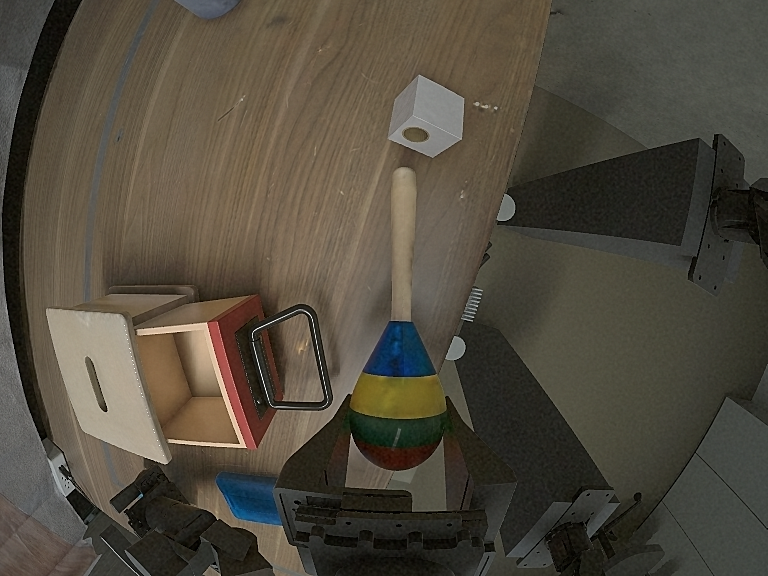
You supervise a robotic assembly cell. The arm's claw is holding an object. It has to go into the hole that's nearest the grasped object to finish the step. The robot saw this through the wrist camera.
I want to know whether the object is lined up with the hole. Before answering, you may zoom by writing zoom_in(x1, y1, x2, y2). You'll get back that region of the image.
zoom_in(310, 80, 490, 260)
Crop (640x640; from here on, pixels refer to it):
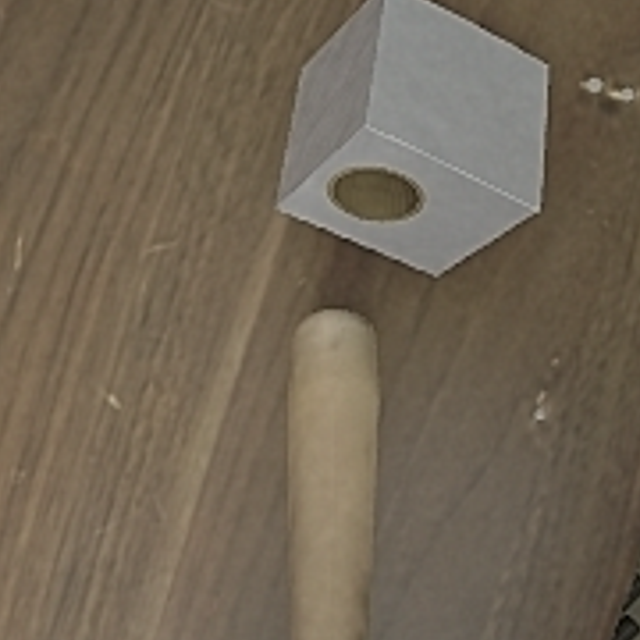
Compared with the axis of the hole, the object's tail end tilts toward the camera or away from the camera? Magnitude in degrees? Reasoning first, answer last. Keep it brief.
If it were straight, the object would be seen about 62° from end-on
It's seen about 62° from end-on
Its tail end leans 62 - 62 = 0°
Answer: 0°
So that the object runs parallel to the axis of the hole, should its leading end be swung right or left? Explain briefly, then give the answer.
Leading end at [335, 321]
50 mm back along its center line: [330, 574]
If it were straight, that would be at [296, 570]
The difference has a component of 34.4 px right
At about 5.71 px/mm, that's 34.4 / 5.71 = 6.0 mm
Its tail end leans asin(6.0 / 50) = 7° that way, so its leading end points left
Answer: right
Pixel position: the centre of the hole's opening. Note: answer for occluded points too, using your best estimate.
[375, 195]
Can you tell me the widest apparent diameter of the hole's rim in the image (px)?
86 px
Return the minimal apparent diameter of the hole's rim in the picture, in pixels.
47 px
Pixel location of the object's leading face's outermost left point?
[298, 319]
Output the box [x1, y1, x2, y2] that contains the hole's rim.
[333, 170, 418, 218]
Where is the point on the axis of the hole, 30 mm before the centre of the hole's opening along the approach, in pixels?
[357, 320]
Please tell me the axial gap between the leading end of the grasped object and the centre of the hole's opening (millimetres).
32.4 mm
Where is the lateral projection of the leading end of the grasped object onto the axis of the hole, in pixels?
[355, 331]
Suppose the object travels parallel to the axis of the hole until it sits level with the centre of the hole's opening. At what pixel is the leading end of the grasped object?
[356, 184]
